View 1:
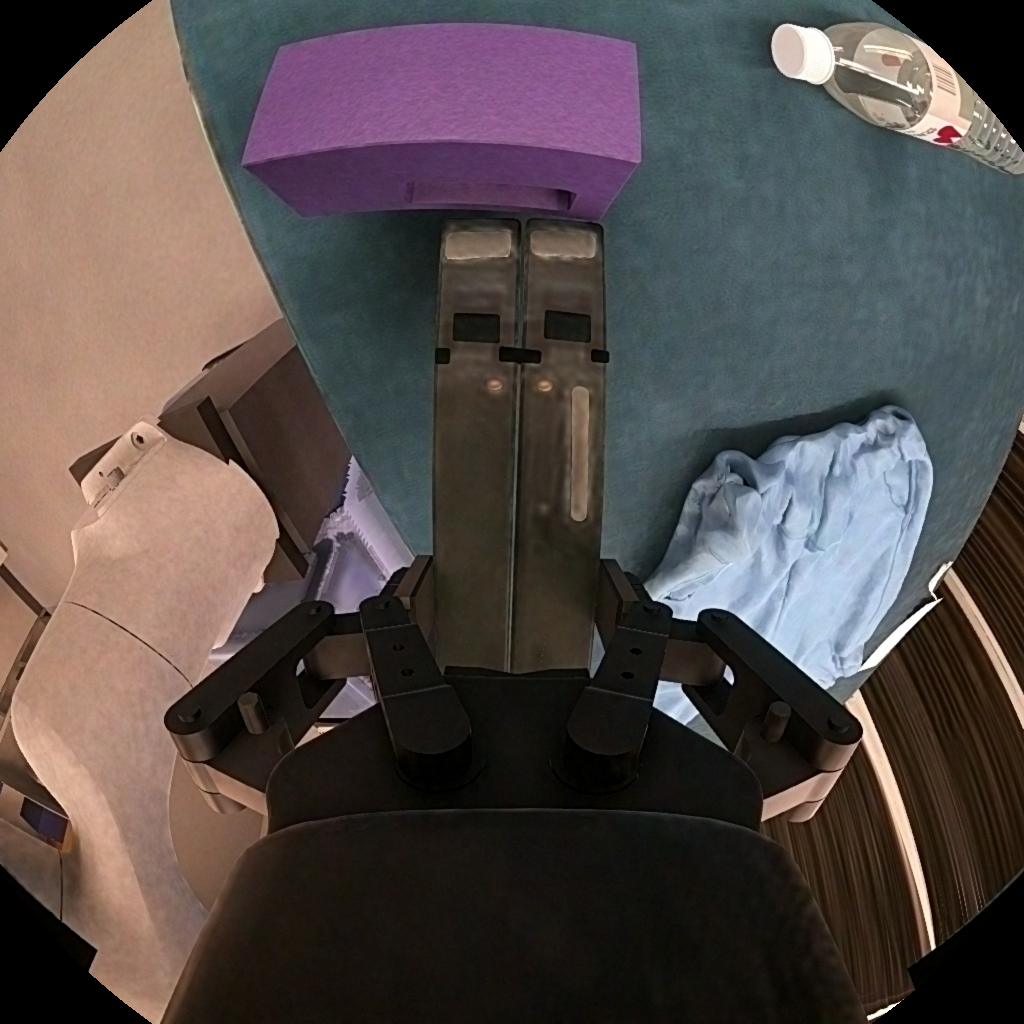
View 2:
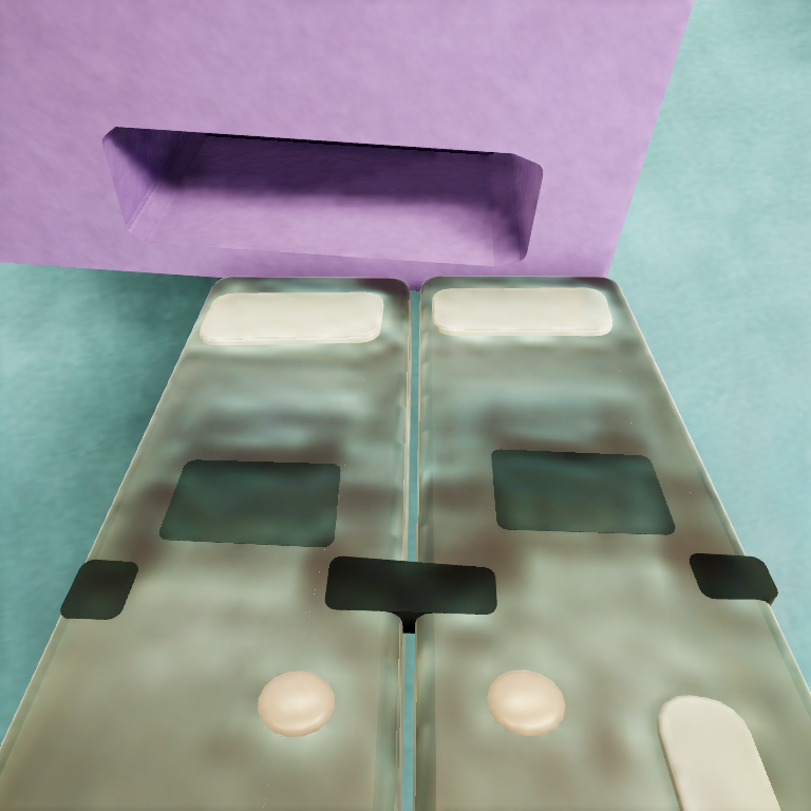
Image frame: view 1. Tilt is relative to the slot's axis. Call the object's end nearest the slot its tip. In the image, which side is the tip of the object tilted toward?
Left
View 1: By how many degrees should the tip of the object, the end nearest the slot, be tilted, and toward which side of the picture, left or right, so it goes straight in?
2° to the right
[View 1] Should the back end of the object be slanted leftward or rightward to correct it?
It should be slanted leftward.
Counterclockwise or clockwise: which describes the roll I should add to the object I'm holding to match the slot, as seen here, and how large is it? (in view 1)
Clockwise, 4°.
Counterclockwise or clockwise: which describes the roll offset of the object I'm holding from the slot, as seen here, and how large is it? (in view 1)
Counterclockwise, 4°.
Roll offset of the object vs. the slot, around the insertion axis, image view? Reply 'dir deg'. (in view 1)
ccw 4
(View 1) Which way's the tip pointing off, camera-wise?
Away from the camera.
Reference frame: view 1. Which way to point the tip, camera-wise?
Toward the camera.
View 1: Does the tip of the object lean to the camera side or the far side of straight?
It leans to the far side, by 7°.
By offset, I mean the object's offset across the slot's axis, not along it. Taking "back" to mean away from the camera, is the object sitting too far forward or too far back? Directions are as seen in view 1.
too far back
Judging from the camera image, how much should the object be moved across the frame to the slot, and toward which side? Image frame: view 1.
13.5 mm toward the left
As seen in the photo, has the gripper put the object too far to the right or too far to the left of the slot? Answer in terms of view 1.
It has put it too far to the right.
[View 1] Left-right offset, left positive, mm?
-13.5 mm
